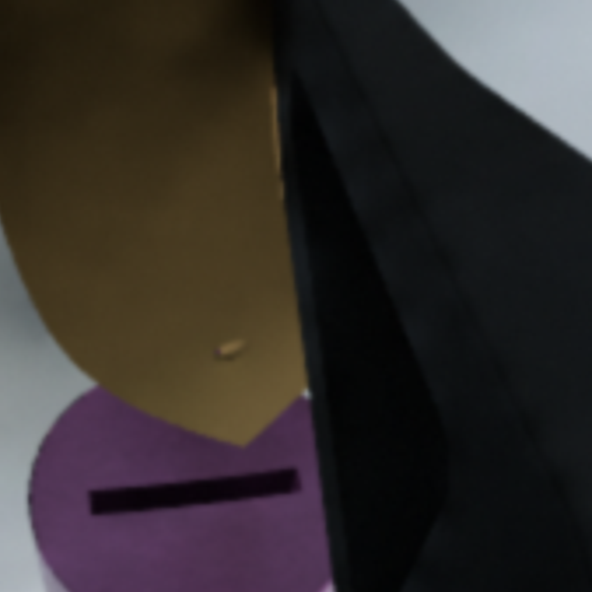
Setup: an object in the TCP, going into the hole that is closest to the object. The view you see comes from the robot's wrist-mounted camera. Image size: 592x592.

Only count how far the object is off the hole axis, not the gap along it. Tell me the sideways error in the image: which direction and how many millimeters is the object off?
Right, 6.0 mm

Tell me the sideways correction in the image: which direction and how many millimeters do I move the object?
Left, 6.0 mm

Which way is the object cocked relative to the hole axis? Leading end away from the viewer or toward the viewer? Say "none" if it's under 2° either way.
none

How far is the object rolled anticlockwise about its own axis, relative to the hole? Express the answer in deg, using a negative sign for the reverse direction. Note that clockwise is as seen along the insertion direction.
11

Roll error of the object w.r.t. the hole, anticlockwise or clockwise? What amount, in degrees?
Anticlockwise, 11°

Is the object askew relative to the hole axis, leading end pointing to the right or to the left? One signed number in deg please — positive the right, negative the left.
1

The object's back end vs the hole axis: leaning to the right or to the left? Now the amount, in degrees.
Left, 1°
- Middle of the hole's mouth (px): (195, 492)
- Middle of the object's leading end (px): (242, 443)
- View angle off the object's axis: 26°
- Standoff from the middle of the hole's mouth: 22.2 mm
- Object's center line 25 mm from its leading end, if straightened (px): (253, 364)
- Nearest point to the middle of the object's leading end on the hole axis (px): (200, 435)
